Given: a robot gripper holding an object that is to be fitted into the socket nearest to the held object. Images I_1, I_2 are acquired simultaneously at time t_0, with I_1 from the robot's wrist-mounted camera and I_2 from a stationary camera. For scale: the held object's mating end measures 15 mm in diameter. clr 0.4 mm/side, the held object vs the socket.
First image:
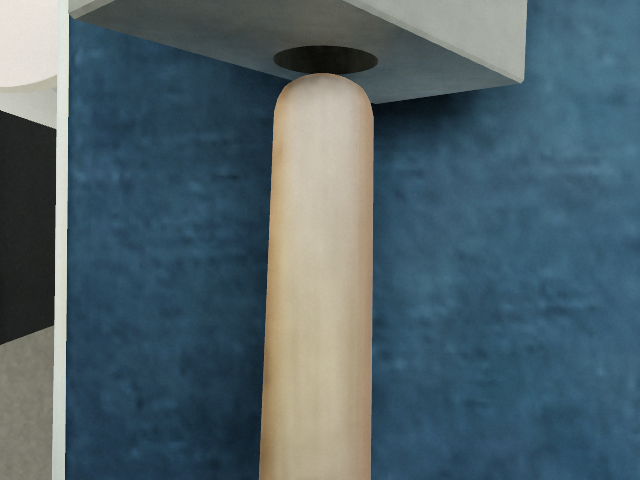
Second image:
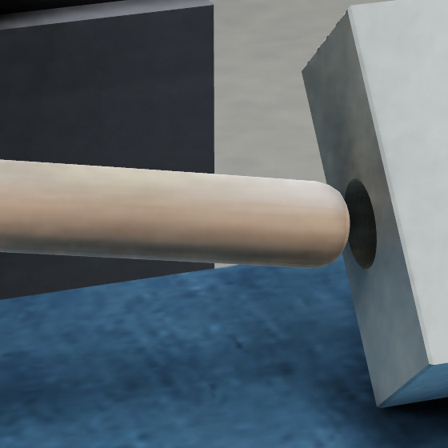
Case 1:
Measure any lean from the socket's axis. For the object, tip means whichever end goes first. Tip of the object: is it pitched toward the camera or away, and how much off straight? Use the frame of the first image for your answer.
Away, 11.4°

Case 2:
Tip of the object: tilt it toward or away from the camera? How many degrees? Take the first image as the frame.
Toward, 11.4°
